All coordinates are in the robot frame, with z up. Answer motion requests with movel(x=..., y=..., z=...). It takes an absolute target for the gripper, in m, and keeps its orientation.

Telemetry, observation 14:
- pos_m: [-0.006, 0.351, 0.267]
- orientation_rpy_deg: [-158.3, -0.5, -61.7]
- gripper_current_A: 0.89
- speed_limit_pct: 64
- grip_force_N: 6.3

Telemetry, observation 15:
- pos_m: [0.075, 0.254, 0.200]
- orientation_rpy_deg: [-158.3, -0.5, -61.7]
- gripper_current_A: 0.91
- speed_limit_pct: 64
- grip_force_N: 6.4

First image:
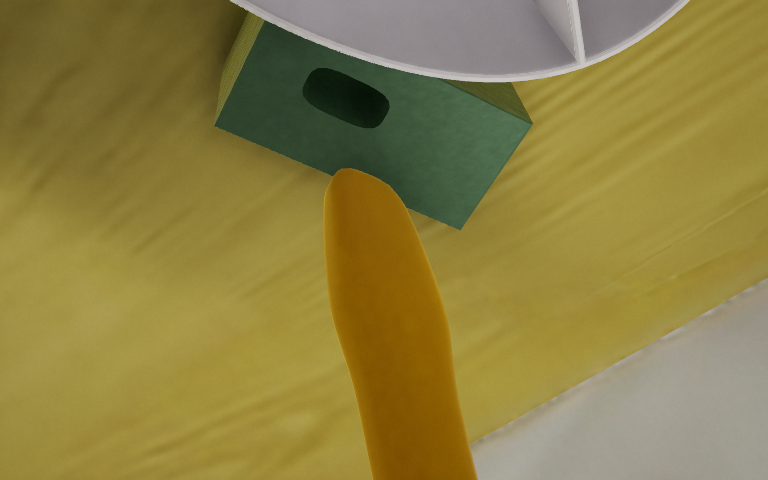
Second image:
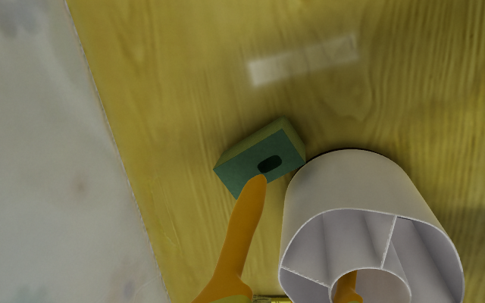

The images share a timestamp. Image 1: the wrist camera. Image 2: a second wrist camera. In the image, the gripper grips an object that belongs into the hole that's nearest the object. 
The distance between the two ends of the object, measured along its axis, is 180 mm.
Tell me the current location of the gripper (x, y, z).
[0.075, 0.254, 0.200]

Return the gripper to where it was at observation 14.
movel(x=-0.006, y=0.351, z=0.267)

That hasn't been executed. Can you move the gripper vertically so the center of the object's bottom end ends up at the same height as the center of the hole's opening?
movel(x=0.075, y=0.254, z=0.170)

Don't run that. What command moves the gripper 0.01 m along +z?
movel(x=0.075, y=0.254, z=0.210)
